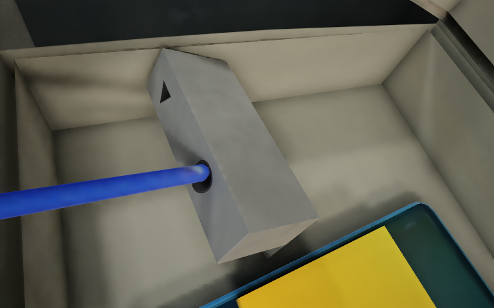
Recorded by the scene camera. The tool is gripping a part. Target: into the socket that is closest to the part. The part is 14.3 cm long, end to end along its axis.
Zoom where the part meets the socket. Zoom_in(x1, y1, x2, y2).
zoom_in(120, 130, 240, 250)
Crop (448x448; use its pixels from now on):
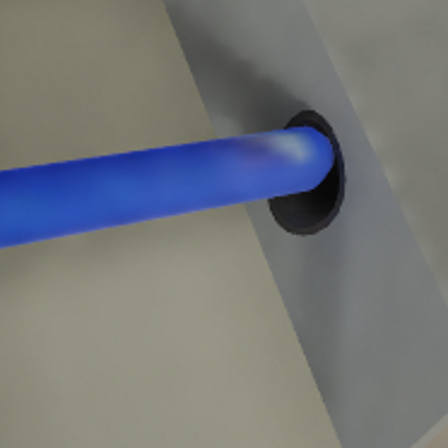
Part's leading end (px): [322, 157]
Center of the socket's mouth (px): [303, 178]
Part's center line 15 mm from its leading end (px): [182, 180]
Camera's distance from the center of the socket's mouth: 12.1 cm

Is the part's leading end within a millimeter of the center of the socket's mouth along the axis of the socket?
Yes
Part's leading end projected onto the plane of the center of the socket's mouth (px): [323, 157]
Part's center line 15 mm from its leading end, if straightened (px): [179, 165]

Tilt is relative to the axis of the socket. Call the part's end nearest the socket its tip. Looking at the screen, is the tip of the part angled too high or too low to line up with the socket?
Too high

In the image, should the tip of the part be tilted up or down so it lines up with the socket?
down

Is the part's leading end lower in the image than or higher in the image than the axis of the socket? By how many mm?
2 mm higher

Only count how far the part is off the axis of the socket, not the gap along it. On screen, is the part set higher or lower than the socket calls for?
higher

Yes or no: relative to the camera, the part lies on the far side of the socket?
No
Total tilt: 5 degrees
